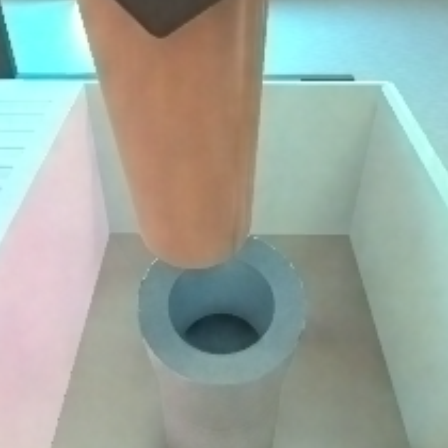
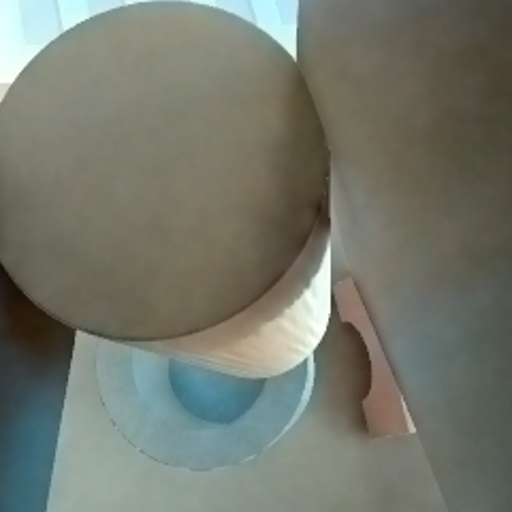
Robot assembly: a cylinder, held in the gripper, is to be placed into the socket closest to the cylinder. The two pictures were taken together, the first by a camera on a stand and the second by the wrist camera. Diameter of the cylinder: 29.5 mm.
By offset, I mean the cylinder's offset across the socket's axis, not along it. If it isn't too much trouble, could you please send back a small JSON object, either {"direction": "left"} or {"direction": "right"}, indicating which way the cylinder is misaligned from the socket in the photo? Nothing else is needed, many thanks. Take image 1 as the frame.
{"direction": "left"}

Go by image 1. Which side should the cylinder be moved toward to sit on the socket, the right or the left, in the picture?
right

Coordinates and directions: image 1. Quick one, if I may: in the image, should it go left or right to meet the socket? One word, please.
right

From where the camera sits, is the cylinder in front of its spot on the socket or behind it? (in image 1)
behind

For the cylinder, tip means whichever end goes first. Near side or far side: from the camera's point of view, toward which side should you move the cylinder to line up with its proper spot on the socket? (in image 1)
Near side

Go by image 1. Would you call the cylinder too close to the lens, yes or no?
No
